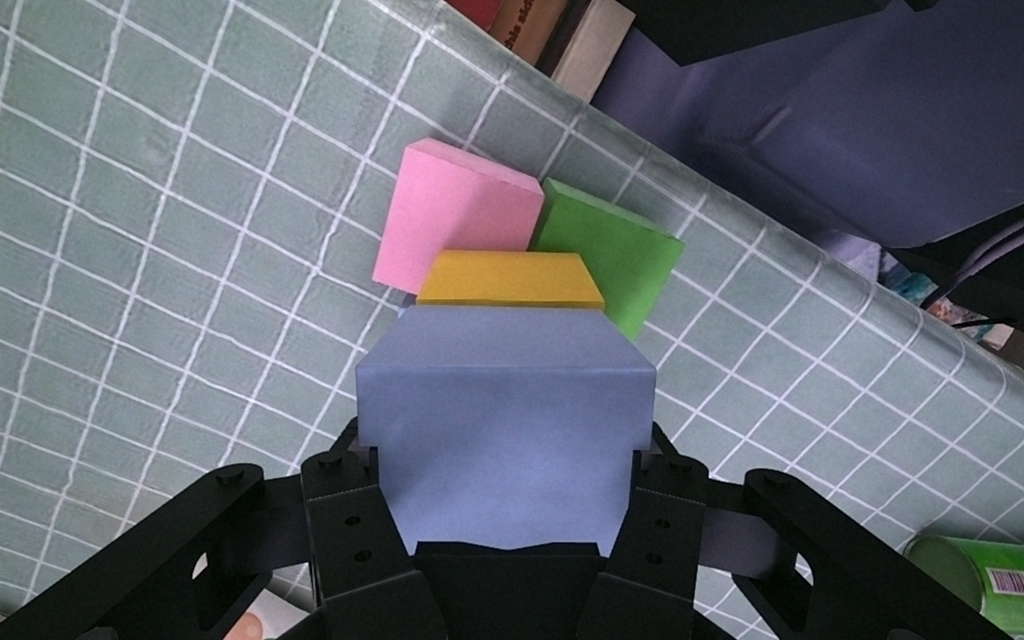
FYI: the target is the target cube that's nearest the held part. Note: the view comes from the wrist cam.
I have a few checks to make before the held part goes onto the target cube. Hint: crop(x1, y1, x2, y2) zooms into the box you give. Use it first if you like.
crop(320, 220, 730, 630)
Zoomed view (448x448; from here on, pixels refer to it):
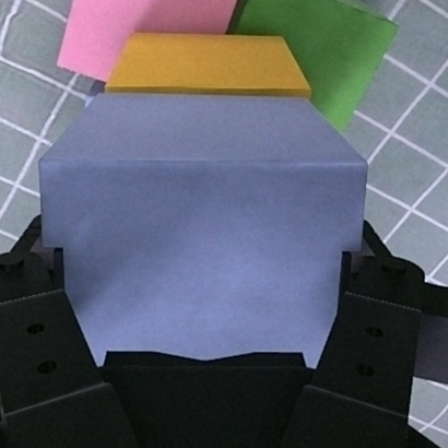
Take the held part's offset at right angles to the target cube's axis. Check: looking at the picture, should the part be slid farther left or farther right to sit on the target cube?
Farther right
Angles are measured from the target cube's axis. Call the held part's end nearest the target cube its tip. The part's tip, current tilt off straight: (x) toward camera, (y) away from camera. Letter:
y
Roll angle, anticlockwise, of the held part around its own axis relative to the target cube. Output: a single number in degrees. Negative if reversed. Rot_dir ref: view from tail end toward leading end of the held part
0
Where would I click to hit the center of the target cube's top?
(205, 179)
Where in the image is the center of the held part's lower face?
(201, 192)
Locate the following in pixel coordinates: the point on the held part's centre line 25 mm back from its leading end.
(201, 223)
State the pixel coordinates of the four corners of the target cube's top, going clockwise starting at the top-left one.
(102, 85), (312, 88), (295, 260), (112, 259)
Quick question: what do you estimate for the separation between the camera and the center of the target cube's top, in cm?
19.7 cm
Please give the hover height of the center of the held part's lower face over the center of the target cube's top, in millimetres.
8.4 mm
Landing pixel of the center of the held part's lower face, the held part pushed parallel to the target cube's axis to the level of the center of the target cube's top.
(201, 179)
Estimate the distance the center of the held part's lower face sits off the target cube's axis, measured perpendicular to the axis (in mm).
1.7 mm
